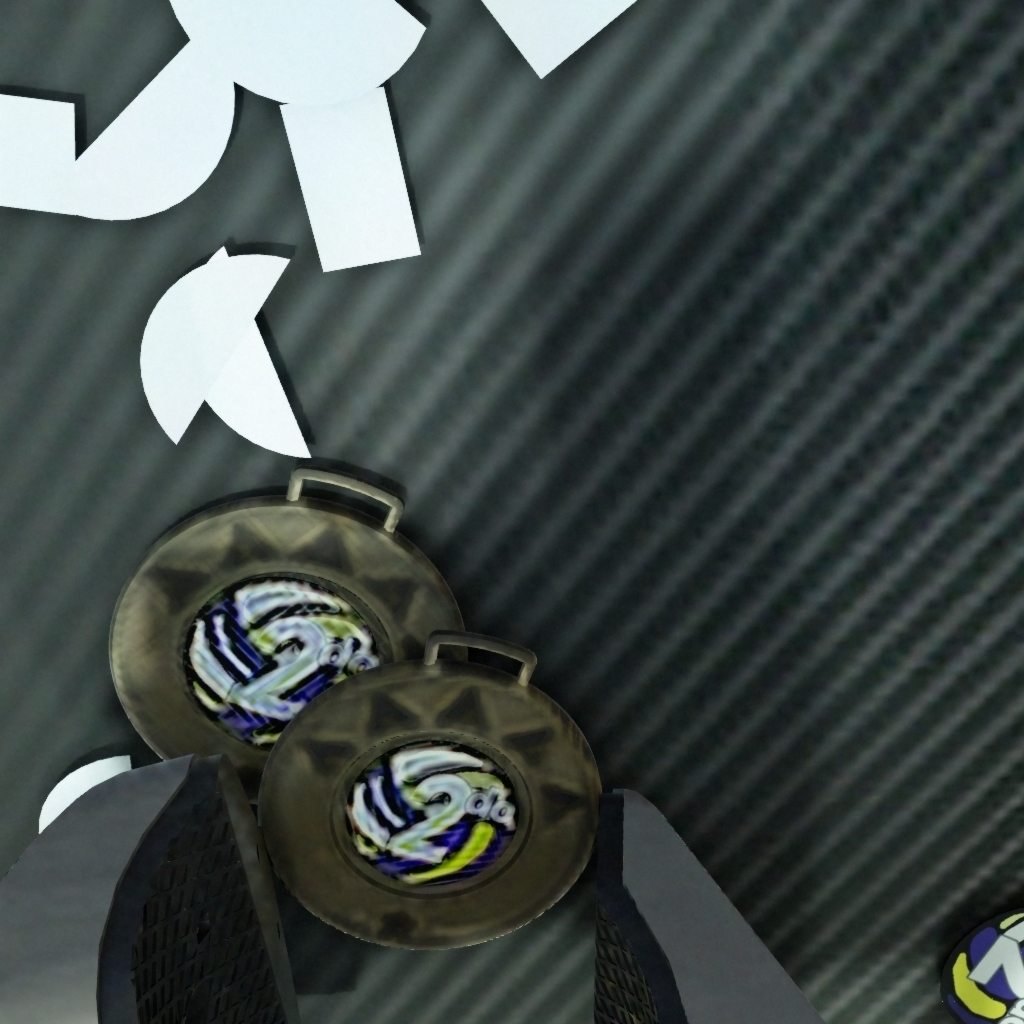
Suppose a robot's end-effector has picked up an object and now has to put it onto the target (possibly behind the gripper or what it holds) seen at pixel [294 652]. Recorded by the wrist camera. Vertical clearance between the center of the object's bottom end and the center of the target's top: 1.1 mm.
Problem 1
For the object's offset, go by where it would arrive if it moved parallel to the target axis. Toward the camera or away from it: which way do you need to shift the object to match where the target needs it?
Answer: Toward
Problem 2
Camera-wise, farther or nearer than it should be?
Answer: Farther
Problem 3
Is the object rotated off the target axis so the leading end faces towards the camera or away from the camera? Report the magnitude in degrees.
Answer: Away, 1°
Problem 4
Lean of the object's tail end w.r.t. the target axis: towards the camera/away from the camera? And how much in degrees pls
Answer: Towards, 1°
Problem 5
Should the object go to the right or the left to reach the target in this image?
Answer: The left
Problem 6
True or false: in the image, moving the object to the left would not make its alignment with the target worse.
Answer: True
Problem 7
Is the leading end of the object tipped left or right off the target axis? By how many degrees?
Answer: Left, 1°
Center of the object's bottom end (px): [436, 793]
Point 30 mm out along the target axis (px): [245, 840]
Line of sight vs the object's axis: 36°
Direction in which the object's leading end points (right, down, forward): [-0.06, -0.37, 0.93]
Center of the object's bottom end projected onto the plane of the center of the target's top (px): [436, 787]
